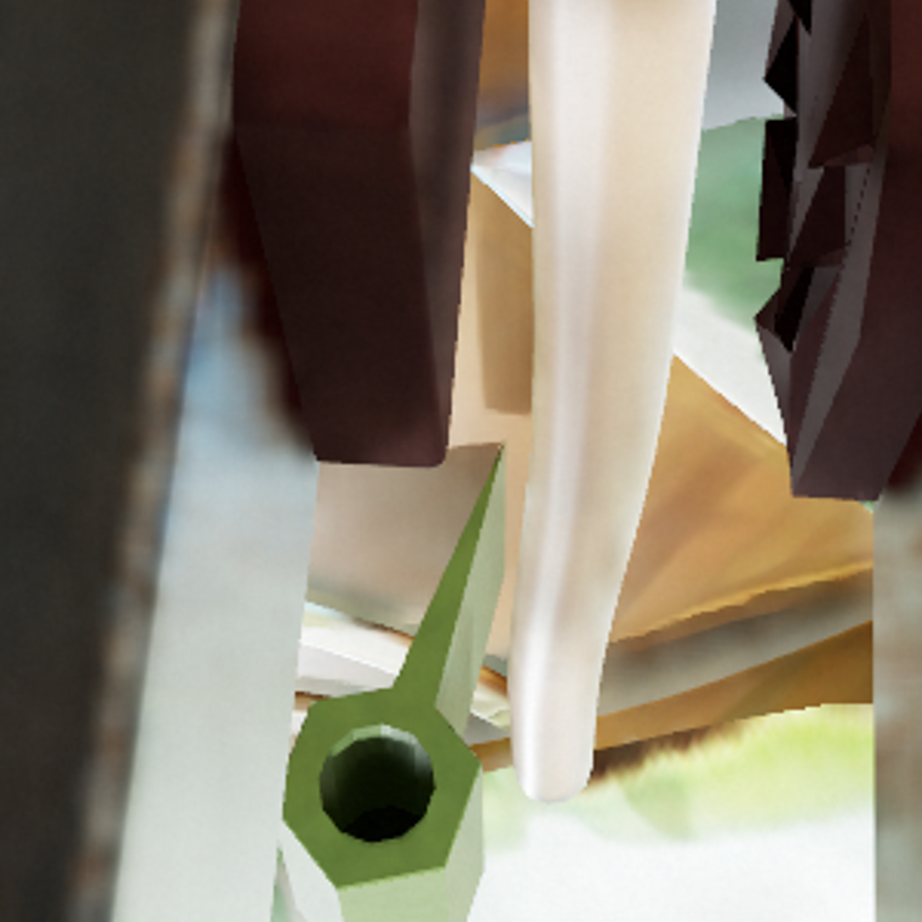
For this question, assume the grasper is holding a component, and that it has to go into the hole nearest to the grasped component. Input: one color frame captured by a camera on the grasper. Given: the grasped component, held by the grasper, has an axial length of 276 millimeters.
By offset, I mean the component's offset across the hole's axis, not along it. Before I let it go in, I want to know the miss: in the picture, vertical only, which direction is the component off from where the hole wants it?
Down
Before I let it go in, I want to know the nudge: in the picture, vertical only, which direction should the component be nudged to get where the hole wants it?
Up
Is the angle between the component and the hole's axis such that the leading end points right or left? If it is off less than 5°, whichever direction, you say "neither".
neither
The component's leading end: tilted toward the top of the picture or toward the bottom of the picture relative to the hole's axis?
up
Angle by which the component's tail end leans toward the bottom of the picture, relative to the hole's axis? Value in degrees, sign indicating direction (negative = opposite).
5.7
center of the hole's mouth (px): (376, 782)
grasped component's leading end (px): (552, 762)
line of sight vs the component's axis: 9.9°
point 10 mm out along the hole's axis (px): (373, 759)
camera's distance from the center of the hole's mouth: 35.0 cm
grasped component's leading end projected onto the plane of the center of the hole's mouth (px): (549, 817)
